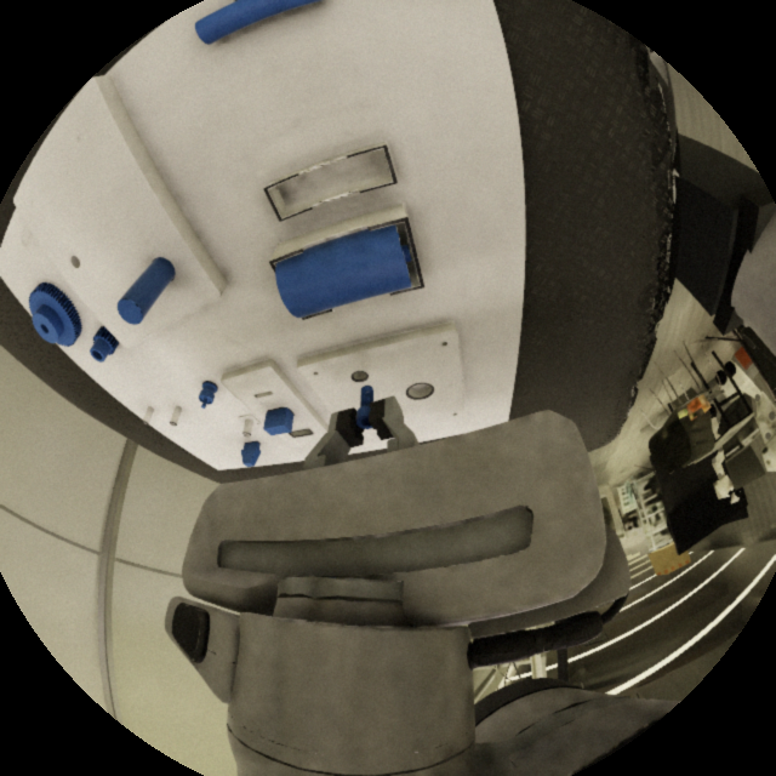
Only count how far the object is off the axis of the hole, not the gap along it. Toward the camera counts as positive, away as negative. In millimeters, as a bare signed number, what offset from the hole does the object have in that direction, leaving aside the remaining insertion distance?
6.4
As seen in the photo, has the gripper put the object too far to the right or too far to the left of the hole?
It has put it too far to the right.
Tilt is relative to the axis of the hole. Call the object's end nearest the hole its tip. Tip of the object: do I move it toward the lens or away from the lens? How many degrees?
Toward the lens, 10°
